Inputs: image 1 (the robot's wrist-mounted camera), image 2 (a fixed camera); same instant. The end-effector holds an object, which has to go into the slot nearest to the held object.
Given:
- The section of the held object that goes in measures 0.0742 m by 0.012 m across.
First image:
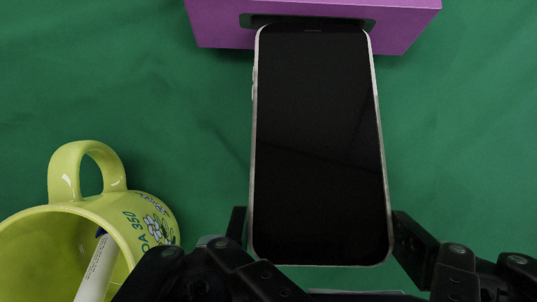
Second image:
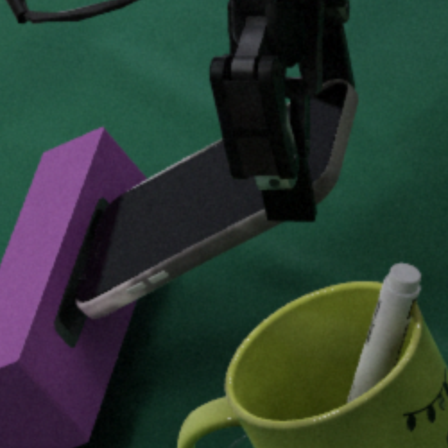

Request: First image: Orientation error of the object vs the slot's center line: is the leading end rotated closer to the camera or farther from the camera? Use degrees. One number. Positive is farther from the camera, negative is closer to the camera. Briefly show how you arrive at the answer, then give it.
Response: Leading end at (311, 27)
50 mm back along its center line: (313, 93)
If it were straight, that would be at (313, 96)
The difference has a component of 2.9 px closer to the camera
At about 0.7 px/mm, that's 2.9 / 0.7 = 4.1 mm
Its tail end leans asin(4.1 / 50) = 5° that way, so its leading end points farther from the camera
Answer: 5
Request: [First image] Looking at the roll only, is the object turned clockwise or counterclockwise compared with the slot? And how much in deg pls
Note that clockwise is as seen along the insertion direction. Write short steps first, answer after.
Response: Across its leading end, its midline runs from (267, 26) to (355, 29)
Matched to the slot, that would run from (267, 25) to (354, 30)
So it's rolled about 2° counterclockwise
Answer: Counterclockwise, 2 degrees
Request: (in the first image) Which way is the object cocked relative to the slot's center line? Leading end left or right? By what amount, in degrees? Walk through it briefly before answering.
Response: Leading end at (311, 27)
50 mm back along its center line: (313, 93)
If it were straight, that would be at (313, 96)
The difference has a component of 0.6 px right
At about 1.63 px/mm, that's 0.6 / 1.63 = 0.4 mm
Its tail end leans asin(0.4 / 50) = 0° that way
Answer: 0 degrees
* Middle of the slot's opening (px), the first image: (306, 24)
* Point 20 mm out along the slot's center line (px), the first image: (307, 50)
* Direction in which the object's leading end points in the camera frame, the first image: [0.02, -0.94, 0.33]
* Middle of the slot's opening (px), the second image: (87, 272)
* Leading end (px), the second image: (94, 264)
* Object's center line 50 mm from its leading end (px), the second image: (175, 222)
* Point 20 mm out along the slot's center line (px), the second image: (122, 257)
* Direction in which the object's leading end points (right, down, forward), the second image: [-0.73, 0.39, 0.56]
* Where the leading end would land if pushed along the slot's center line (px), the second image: (88, 266)
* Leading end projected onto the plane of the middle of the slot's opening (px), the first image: (311, 23)
